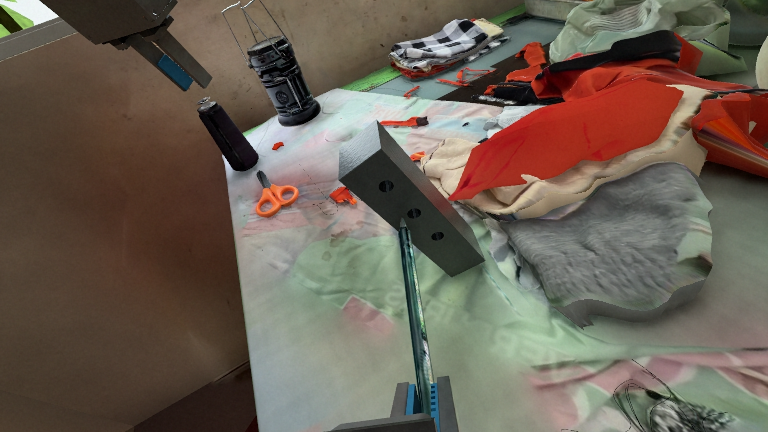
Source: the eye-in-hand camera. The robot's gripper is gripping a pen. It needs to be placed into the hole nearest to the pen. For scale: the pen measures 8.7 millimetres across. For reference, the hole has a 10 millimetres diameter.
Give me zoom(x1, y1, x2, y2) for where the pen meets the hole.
zoom(340, 170, 440, 270)
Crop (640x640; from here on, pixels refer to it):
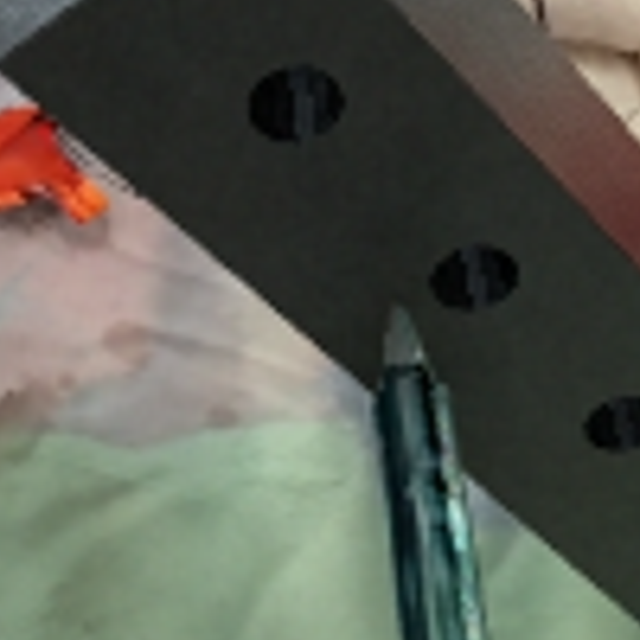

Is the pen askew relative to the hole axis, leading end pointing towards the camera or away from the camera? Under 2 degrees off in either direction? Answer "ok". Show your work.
Leading end at (396, 298)
30 mm back along its center line: (427, 518)
If it were straight, that would be at (434, 497)
The difference has a component of 20.9 px away from the camera
At about 6.23 px/mm, that's 20.9 / 6.23 = 3.4 mm
Its tail end leans asin(3.4 / 30) = 7° that way, so its leading end points towards the camera
=> Towards

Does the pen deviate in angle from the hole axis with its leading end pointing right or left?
Right

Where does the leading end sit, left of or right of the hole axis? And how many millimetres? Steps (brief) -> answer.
Leading end at (396, 298), hole at (474, 278)
Gap along the axis ≈ 0.1 mm
Pushed straight in, it lands at (396, 297)
Its miss has a component of 80.5 px left
Scale that way ≈ 8.81 px/mm
Offset = 80.5 / 8.81 = 9.1 mm
=> Left, 9.1 mm

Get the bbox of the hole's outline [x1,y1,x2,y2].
[430, 245, 517, 310]

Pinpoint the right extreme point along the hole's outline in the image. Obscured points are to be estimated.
(518, 269)

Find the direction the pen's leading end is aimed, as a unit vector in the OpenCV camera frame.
[-0.07, -0.76, 0.64]
